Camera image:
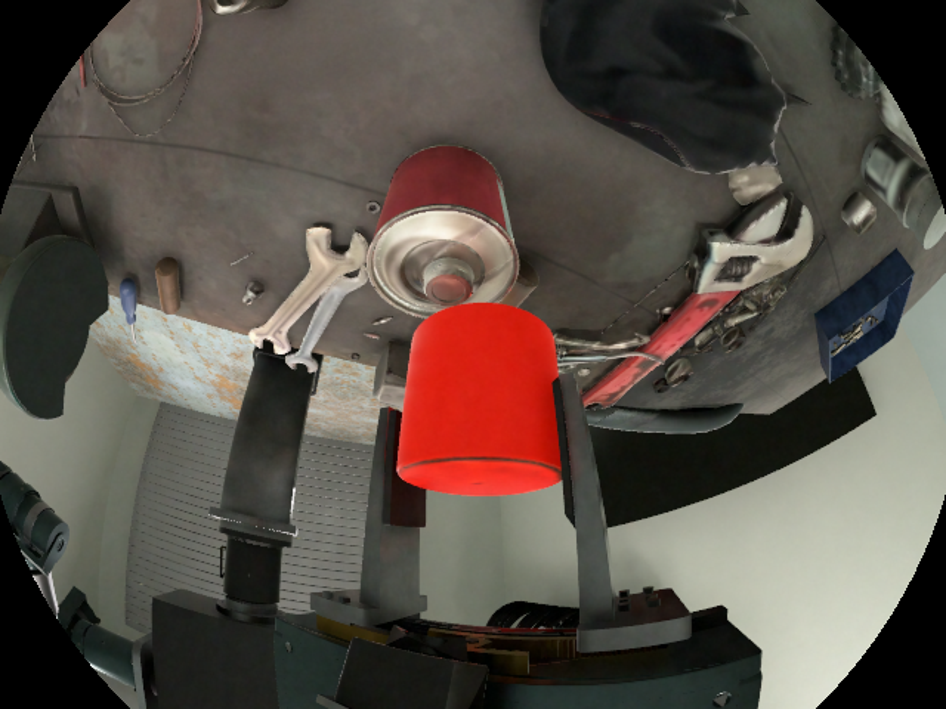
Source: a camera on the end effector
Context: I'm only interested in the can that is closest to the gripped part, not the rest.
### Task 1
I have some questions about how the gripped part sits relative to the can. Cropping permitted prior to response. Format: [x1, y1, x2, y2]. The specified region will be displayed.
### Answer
[330, 210, 650, 530]
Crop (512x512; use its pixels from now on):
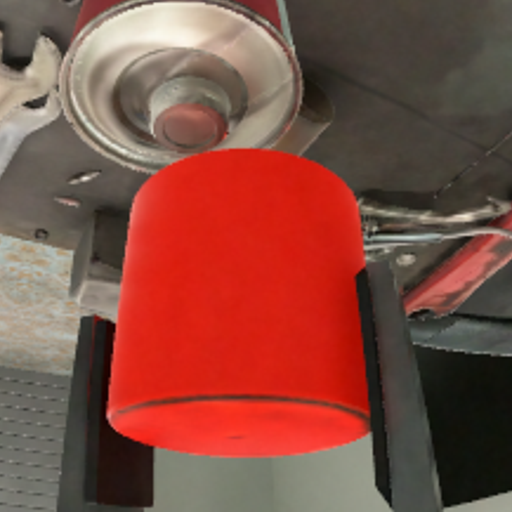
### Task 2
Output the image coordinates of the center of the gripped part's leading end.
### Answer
(245, 226)
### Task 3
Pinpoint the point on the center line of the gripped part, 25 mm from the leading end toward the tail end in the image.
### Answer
(244, 318)
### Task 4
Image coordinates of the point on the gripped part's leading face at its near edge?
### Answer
(248, 148)
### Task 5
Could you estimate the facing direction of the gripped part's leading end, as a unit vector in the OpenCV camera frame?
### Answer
[0.02, -0.82, 0.57]
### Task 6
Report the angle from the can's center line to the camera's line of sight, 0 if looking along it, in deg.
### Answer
45
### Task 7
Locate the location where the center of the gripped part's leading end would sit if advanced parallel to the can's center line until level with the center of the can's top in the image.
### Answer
(239, 138)
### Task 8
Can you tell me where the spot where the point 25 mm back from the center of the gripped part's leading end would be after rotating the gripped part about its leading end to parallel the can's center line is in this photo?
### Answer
(250, 319)
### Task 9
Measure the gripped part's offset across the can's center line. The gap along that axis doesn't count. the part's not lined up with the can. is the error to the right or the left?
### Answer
to the right
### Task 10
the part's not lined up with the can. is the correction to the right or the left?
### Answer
to the left
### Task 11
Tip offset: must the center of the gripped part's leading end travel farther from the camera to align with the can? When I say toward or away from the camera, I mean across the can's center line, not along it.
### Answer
No
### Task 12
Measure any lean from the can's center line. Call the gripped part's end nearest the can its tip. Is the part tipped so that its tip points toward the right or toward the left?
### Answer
Its tip points toward the right.
